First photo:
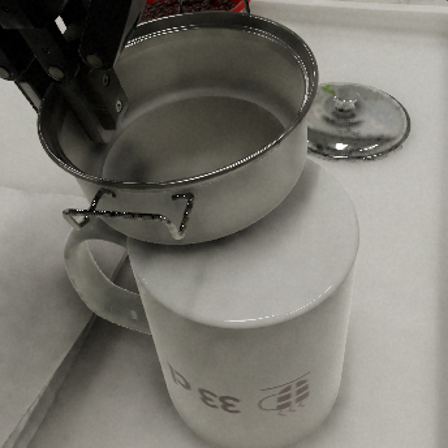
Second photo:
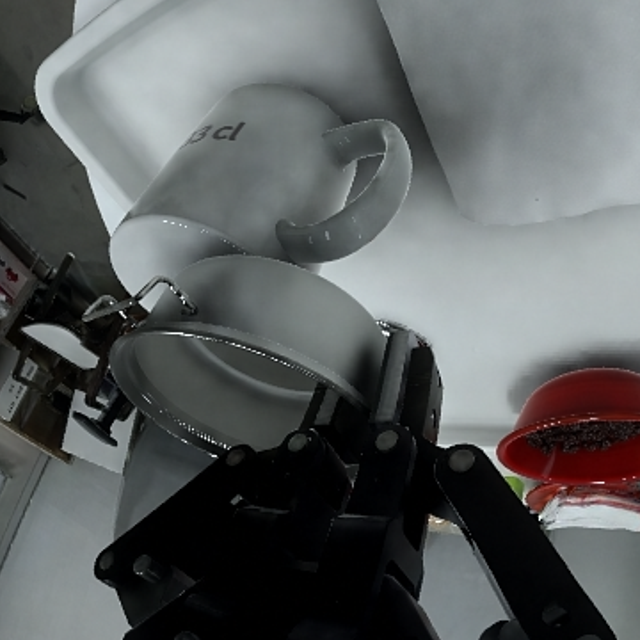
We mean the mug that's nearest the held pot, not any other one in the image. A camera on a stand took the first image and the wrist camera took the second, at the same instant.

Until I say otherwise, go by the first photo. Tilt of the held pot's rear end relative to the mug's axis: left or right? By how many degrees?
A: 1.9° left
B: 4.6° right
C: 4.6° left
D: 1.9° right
C
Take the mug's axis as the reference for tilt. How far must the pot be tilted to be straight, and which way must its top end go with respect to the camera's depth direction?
2.0 degrees, top end away from the camera
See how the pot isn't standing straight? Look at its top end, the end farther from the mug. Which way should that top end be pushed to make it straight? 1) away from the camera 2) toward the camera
1
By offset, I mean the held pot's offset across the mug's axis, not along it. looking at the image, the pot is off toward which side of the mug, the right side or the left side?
the left side
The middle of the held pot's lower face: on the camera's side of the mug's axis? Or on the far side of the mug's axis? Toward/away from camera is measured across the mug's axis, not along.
Far side
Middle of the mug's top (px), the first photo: (240,216)
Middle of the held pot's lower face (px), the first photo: (195,157)
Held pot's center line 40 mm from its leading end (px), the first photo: (174,77)
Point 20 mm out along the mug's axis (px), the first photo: (237,176)
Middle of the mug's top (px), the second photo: (198,296)
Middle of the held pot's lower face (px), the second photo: (276,335)
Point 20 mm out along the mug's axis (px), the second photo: (176,338)
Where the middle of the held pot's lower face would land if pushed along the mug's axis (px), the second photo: (279,328)
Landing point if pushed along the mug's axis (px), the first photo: (196,163)
